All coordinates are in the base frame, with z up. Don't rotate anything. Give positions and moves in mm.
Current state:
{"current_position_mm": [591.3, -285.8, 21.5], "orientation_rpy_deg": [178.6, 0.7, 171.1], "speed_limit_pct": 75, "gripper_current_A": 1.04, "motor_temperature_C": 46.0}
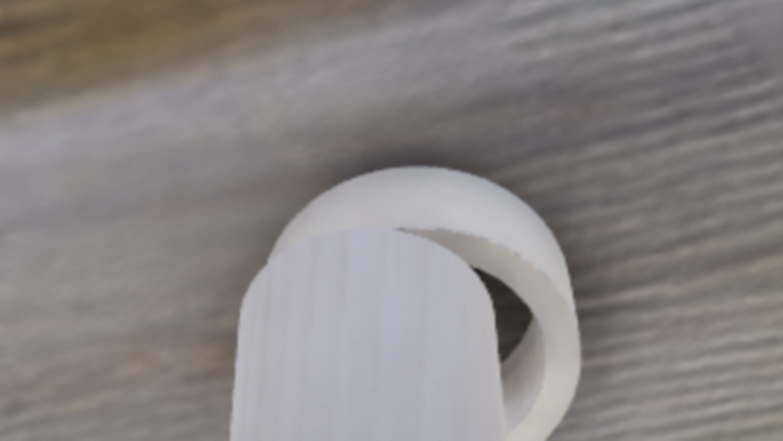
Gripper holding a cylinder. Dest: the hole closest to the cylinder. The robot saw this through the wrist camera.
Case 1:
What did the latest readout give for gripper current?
1.04 A
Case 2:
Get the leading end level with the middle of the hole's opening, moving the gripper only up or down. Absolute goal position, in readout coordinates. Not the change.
[591.3, -285.8, 10.5]
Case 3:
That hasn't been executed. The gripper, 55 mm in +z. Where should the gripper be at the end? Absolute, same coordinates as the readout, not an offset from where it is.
[591.3, -285.8, 76.5]
